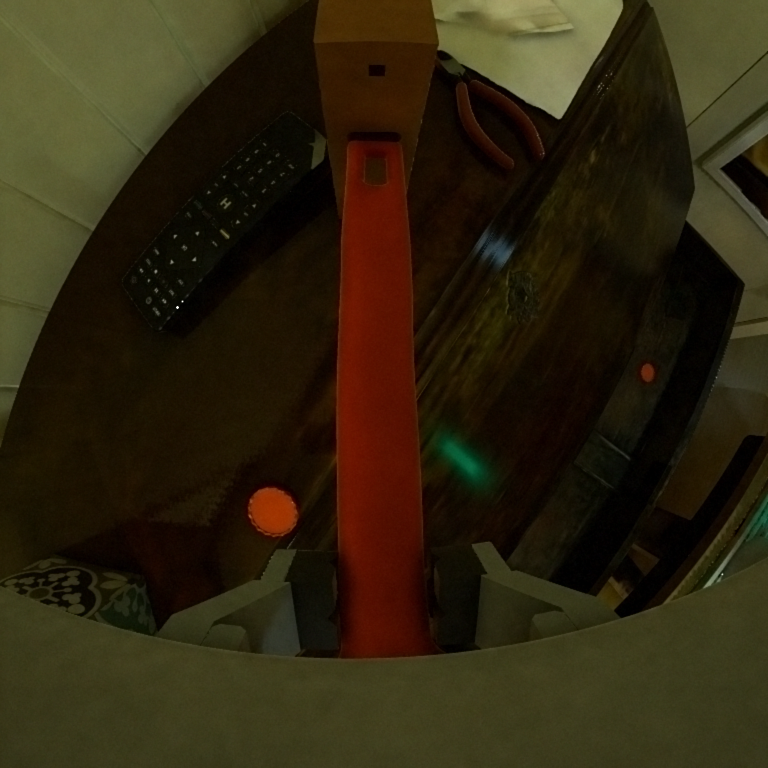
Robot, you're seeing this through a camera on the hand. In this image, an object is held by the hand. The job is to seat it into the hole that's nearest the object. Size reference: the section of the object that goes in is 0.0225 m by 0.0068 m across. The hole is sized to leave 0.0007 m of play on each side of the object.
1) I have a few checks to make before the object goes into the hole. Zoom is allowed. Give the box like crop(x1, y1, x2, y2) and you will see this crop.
crop(220, 90, 510, 380)
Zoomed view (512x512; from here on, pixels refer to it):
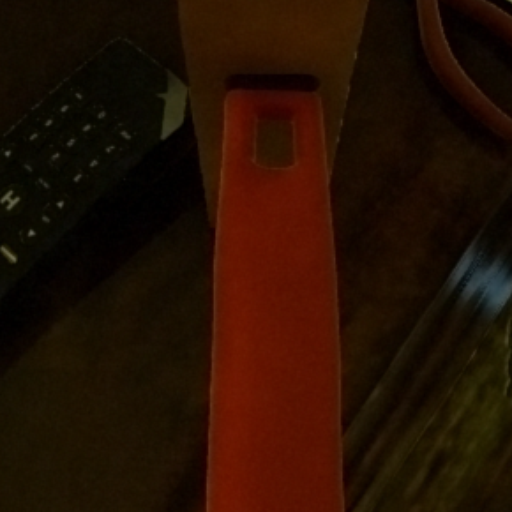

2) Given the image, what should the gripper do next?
Swing the object's rear end 22 deg further from the camera, pivoting on its leading end. Move the object 4.4 mm further from the camera. Then slide it straight in.

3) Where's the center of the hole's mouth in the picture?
(272, 83)

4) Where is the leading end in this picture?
(273, 97)

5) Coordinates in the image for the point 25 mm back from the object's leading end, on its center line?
(274, 156)

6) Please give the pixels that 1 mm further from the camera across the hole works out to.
2.3

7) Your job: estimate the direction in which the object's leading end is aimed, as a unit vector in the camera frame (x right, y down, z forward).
[-0.03, -0.92, 0.40]

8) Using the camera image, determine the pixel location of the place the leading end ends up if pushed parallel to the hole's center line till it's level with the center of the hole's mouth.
(272, 73)
